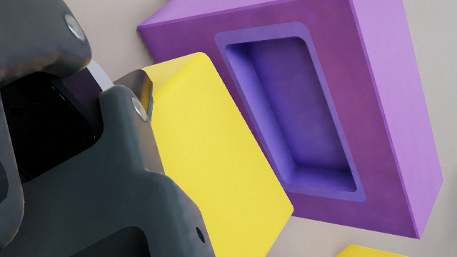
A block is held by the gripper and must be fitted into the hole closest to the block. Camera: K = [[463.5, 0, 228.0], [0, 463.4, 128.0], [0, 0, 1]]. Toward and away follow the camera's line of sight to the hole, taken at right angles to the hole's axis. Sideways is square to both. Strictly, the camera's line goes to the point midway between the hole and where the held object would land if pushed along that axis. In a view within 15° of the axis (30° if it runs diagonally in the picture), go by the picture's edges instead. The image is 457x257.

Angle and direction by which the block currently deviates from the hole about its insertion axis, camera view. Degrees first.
6° counterclockwise

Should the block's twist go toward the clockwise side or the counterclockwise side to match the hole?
clockwise

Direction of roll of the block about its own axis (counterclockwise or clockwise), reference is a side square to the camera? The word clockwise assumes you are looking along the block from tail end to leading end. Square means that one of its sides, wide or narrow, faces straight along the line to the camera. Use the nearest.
Clockwise

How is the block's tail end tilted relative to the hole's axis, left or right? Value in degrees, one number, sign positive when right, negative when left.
1

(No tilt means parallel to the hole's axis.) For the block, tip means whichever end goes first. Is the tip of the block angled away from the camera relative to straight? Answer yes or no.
yes

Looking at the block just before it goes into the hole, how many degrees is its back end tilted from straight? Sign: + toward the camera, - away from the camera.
+2°

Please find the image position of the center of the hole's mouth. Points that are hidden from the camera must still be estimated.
(292, 121)

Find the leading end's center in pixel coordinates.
(219, 141)

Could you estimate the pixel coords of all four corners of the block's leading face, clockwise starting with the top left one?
(139, 68), (205, 49), (297, 212), (229, 208)

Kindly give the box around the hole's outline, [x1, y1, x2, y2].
[221, 35, 358, 193]

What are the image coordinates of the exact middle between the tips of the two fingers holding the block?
(176, 174)

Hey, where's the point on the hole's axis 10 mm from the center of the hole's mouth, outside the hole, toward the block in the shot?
(278, 139)

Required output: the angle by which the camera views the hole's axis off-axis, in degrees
49 degrees

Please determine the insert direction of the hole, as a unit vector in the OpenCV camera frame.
[0.53, -0.61, 0.58]

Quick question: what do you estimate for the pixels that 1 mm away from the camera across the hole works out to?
1.9

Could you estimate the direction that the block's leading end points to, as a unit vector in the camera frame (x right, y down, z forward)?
[0.51, -0.60, 0.61]

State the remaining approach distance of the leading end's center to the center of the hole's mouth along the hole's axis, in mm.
22.5 mm

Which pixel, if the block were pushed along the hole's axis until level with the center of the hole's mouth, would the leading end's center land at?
(254, 100)
